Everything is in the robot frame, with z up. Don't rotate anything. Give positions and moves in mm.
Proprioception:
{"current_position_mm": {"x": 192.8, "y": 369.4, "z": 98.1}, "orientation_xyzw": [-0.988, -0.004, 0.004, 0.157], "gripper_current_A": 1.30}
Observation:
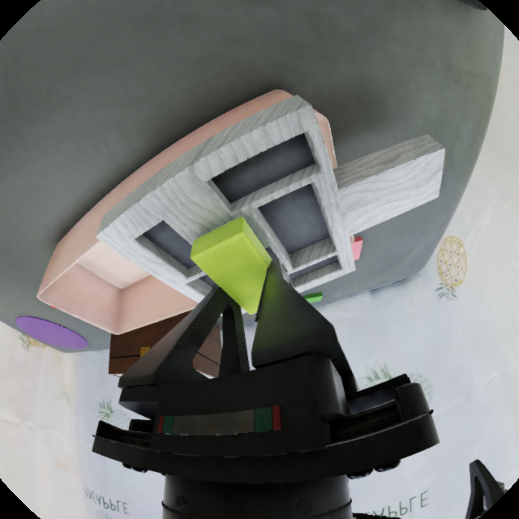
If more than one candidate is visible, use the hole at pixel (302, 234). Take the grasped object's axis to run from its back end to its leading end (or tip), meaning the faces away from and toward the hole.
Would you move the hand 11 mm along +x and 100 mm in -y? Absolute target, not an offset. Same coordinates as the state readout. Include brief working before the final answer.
Now at {"x": 192.8, "y": 369.4, "z": 98.1}
Move by {"x": 11.0, "y": -100.0, "z": 0.0}
x: 192.8 + 11.0 = 203.8
y: 369.4 - 100.0 = 269.4
z: 98.1 + 0.0 = 98.1
Final answer: {"x": 203.8, "y": 269.4, "z": 98.1}
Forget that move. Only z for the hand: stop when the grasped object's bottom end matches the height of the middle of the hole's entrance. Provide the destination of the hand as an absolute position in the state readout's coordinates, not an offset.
{"x": 192.8, "y": 369.4, "z": 90.8}
